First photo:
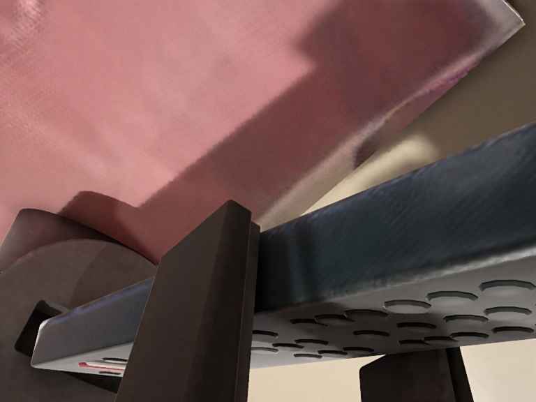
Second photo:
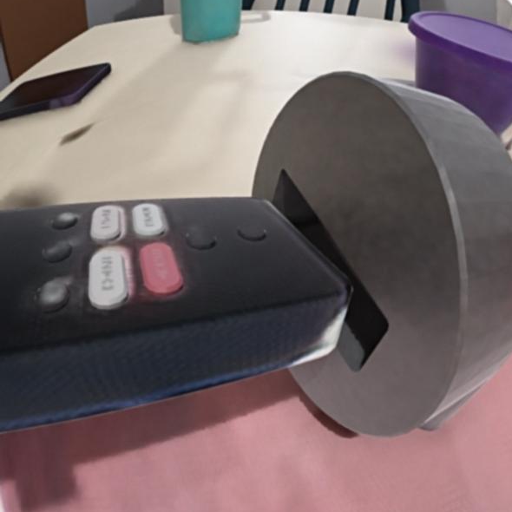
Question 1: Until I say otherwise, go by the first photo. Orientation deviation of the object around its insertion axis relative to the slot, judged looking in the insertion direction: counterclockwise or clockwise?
counterclockwise
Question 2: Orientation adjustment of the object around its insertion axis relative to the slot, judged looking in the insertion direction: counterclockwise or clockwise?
clockwise
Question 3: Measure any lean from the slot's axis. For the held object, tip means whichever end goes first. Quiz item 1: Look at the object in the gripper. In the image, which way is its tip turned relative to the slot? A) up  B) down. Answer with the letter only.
A
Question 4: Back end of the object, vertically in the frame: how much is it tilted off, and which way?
2°, down
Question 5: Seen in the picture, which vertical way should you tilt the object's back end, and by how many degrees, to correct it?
Up, 2°
